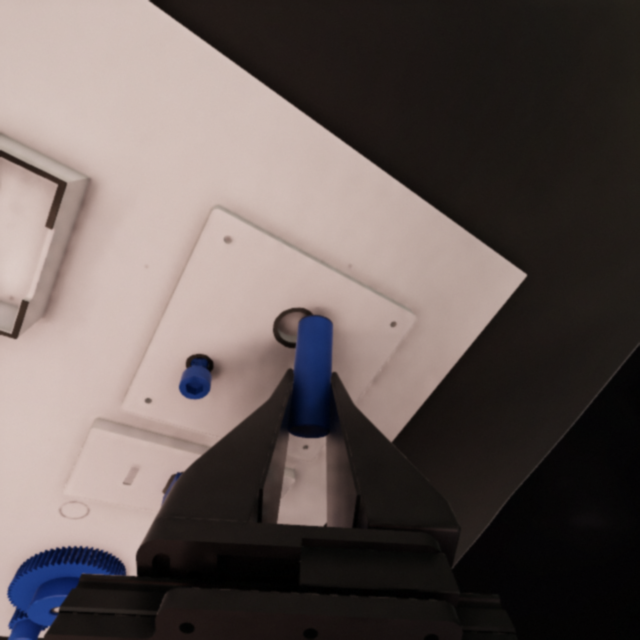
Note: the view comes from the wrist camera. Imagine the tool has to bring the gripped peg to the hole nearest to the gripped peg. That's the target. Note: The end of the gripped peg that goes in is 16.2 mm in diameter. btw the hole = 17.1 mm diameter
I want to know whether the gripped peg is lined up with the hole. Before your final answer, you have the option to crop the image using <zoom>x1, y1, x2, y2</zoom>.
<zoom>200, 200, 440, 440</zoom>
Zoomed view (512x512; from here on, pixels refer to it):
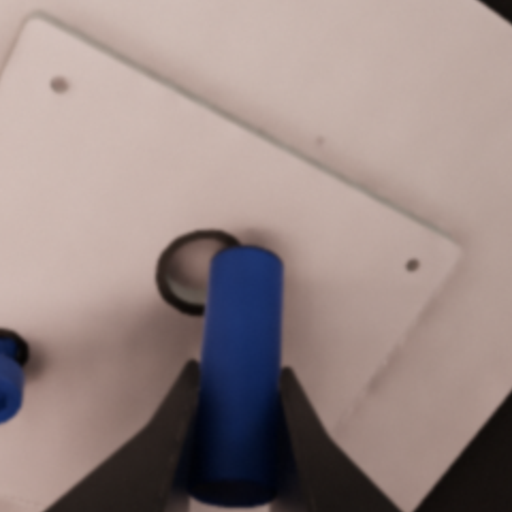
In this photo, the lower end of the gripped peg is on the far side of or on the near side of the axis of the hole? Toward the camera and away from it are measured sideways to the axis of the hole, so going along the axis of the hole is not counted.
Near side
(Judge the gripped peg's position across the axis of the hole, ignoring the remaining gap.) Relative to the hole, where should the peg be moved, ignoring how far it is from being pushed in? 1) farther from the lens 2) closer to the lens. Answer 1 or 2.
1
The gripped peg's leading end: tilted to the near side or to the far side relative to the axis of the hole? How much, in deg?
25° to the near side
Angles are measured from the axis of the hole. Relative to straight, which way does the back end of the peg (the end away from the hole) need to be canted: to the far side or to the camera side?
Camera side
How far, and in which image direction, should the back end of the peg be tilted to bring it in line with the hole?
19° to the right
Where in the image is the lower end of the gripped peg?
[246, 265]
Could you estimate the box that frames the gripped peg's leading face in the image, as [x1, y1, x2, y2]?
[209, 243, 284, 285]
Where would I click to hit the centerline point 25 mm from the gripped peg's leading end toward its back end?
[240, 369]
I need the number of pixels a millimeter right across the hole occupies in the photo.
4.4
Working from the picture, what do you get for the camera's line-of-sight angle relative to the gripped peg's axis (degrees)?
55
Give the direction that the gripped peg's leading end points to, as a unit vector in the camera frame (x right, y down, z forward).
[0.04, -0.82, 0.58]
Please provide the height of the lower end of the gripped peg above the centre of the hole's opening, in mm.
7
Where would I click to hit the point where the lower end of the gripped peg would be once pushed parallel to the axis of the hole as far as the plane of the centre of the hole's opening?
[241, 250]
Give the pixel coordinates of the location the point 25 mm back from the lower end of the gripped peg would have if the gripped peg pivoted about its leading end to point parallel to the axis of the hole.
[270, 325]
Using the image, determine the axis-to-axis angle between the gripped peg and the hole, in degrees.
31
